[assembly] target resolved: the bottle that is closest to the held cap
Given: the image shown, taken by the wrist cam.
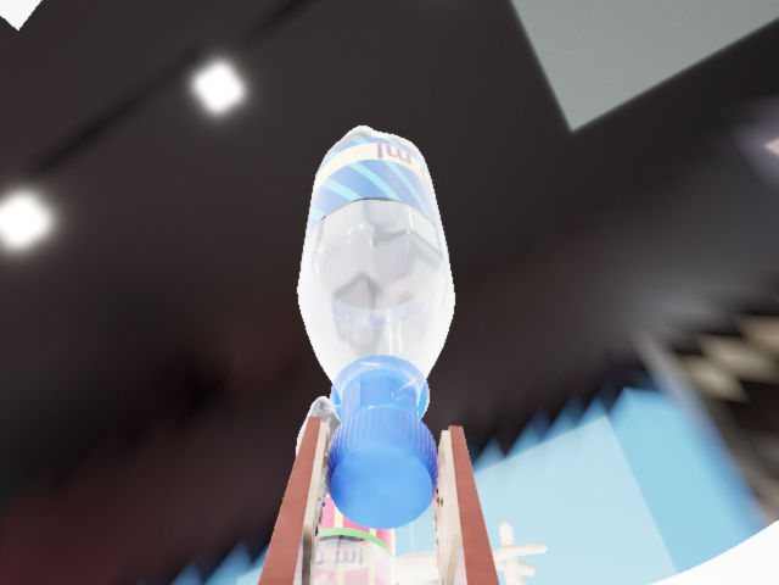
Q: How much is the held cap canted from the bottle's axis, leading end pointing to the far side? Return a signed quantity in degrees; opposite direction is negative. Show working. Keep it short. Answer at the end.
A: Leading end at (382, 452)
10 mm back along its center line: (381, 474)
If it were straight, that would be at (383, 478)
The difference has a component of 3.2 px to the near side
At about 2.7 px/mm, that's 3.2 / 2.7 = 1.2 mm
Its tail end leans asin(1.2 / 10) = 7° that way, so its leading end points to the far side
Answer: 7
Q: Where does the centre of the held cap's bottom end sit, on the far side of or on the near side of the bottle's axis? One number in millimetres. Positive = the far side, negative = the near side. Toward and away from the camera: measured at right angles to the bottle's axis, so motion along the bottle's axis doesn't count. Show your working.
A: Leading end at (382, 452), bottle at (381, 431)
Gap along the axis ≈ 12.0 mm
Pushed straight on, it lands at (381, 424)
Its miss has a component of 7.7 px to the near side
Scale that way ≈ 2.56 px/mm
Offset = 7.7 / 2.56 = 3.0 mm
Answer: -3.0
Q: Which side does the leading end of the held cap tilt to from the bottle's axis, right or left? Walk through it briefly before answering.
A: Leading end at (382, 452)
10 mm back along its center line: (381, 474)
If it were straight, that would be at (383, 478)
The difference has a component of 1.7 px left
At about 3.68 px/mm, that's 1.7 / 3.68 = 0.5 mm
Its tail end leans asin(0.5 / 10) = 3° that way, so its leading end points right
Answer: right
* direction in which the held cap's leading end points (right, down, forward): [0.02, -0.40, 0.92]
